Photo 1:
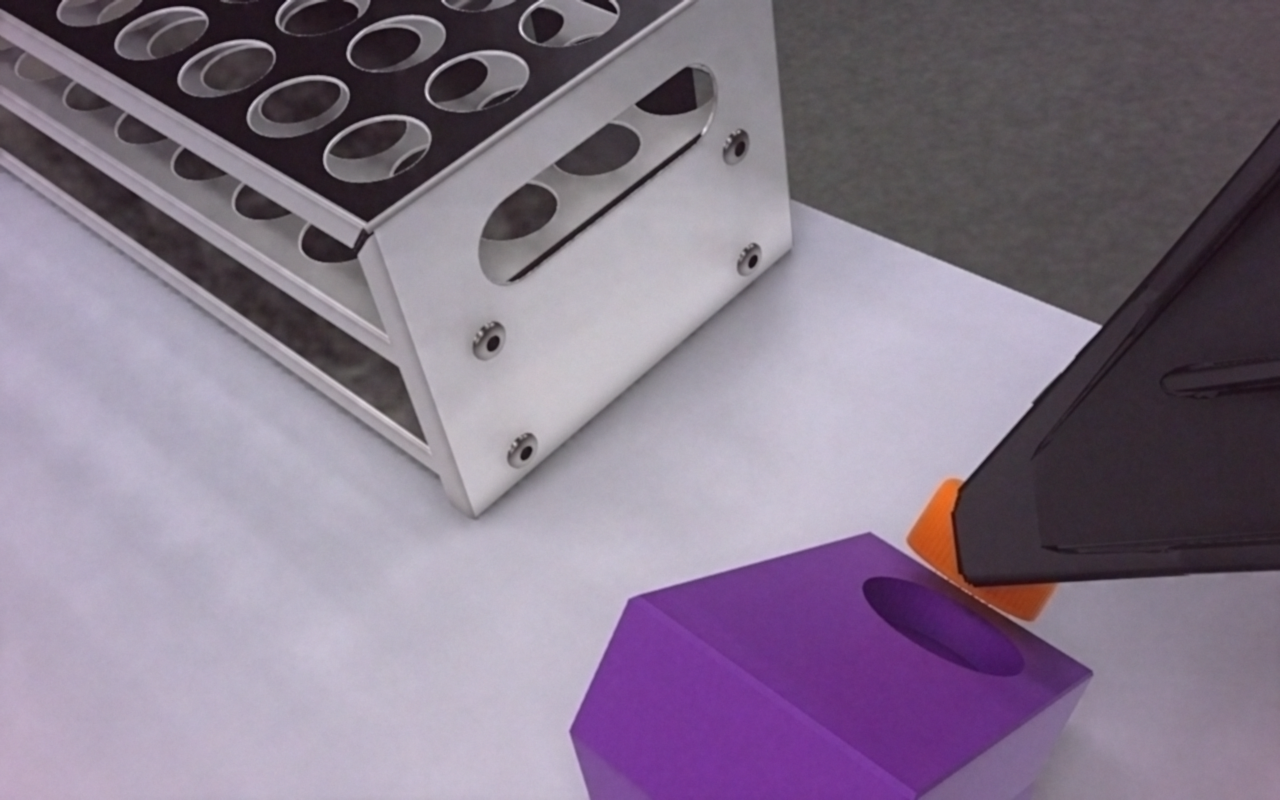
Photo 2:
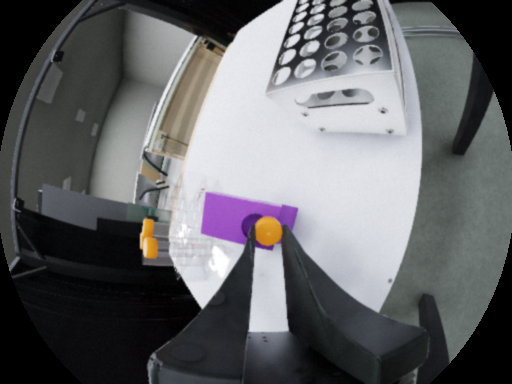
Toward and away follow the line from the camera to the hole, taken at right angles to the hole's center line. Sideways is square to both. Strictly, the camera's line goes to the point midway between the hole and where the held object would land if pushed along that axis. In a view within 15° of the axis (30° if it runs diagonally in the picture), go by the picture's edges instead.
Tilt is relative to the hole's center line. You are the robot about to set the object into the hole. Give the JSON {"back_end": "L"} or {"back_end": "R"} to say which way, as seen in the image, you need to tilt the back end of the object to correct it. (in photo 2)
{"back_end": "L"}
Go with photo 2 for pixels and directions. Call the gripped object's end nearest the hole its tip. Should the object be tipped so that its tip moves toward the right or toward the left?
Its tip should move toward the right.
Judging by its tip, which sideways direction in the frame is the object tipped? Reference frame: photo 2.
Left
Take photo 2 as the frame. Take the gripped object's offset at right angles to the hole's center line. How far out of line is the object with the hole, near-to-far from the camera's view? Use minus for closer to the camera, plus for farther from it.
-5.2 mm
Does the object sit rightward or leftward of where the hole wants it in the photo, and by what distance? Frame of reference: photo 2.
Rightward, 9.3 mm
